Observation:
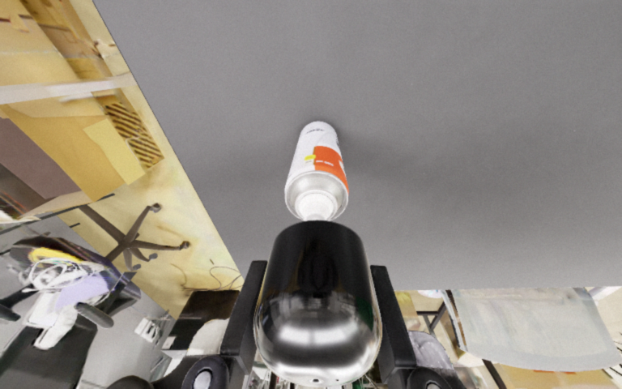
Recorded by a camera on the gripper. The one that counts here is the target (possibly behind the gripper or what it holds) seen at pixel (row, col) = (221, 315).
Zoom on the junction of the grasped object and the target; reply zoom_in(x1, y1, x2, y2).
zoom_in(190, 159, 420, 389)
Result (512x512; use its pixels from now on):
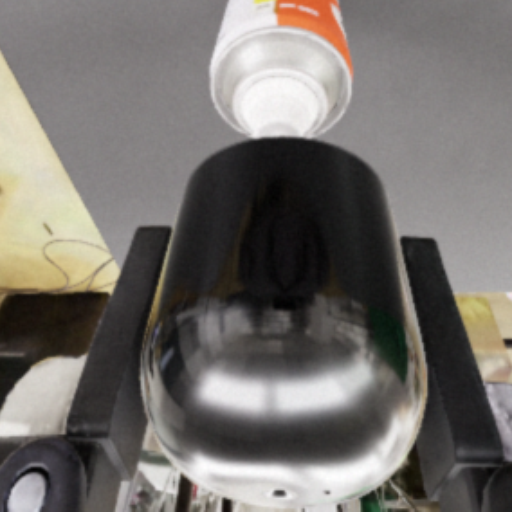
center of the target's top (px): (278, 138)
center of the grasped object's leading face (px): (284, 211)
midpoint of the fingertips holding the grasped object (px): (283, 244)
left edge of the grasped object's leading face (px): (182, 207)
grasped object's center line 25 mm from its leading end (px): (282, 311)
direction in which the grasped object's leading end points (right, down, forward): [0.05, -0.57, 0.82]
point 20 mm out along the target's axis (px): (277, 189)
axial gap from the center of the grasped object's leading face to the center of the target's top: 26.9 mm
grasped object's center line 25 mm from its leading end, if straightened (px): (283, 311)
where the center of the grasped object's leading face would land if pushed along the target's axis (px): (285, 139)
